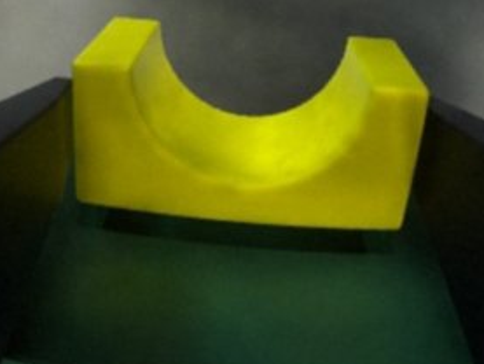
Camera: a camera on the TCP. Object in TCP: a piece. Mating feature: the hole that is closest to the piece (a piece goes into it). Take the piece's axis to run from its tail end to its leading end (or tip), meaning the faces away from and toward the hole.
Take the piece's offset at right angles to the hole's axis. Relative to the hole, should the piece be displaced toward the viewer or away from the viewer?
Away from the viewer
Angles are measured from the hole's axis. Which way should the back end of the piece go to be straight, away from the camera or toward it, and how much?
Toward the camera, 6.7 degrees.
